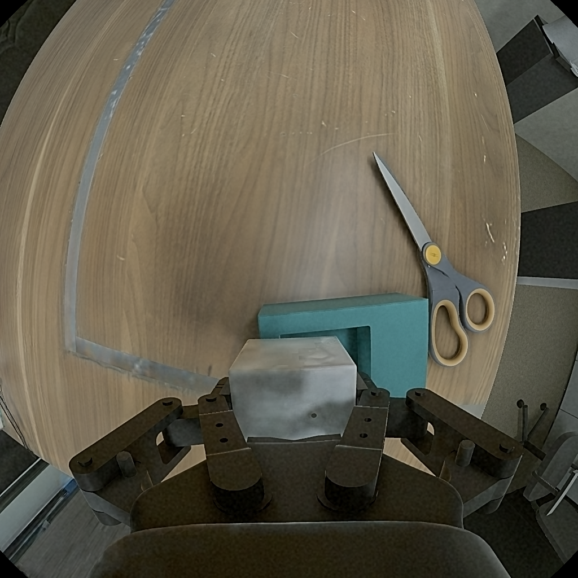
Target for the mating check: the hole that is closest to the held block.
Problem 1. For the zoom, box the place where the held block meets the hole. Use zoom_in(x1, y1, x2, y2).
zoom_in(110, 230, 420, 540)
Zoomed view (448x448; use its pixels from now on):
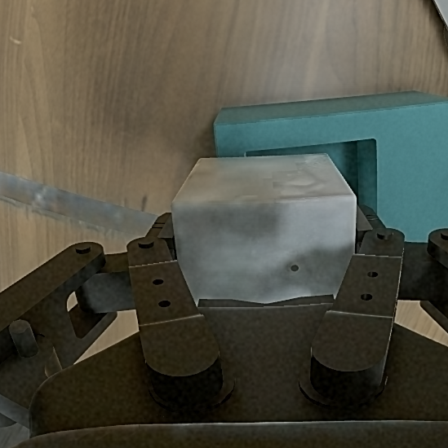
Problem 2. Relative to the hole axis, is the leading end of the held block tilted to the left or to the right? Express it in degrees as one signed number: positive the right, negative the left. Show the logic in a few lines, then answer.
Leading end at (265, 215)
50 mm back along its center line: (266, 276)
If it were straight, that would be at (273, 275)
The difference has a component of 6.1 px to the left
At about 3.21 px/mm, that's 6.1 / 3.21 = 1.9 mm
Its back end leans asin(1.9 / 50) = 2° that way, so its leading end points to the right
Answer: 2
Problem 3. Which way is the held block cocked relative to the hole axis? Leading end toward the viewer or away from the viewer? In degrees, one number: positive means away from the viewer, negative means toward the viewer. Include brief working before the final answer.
If it were straight, the held block would be seen about 23° from end-on
It's seen about 23° from end-on
Its back end leans 23 - 23 = 0°
Answer: 0
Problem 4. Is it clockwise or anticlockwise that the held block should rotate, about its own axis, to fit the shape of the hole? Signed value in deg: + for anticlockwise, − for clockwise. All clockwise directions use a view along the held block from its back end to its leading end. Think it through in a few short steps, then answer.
Across its leading end, its midline runs from (203, 216) to (327, 211)
Matched to the hole, that would run from (203, 218) to (327, 209)
So it's rolled about 2° clockwise
Answer: 2
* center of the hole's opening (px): (315, 207)
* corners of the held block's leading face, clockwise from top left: (198, 157), (327, 152), (326, 264), (208, 268)
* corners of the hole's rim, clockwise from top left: (243, 151), (376, 138), (376, 254), (255, 269)
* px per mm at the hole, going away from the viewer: 2.0
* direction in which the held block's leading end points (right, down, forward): [0.01, -0.07, 1.00]
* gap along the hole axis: 2.6 mm
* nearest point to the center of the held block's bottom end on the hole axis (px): (316, 210)
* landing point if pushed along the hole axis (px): (265, 212)
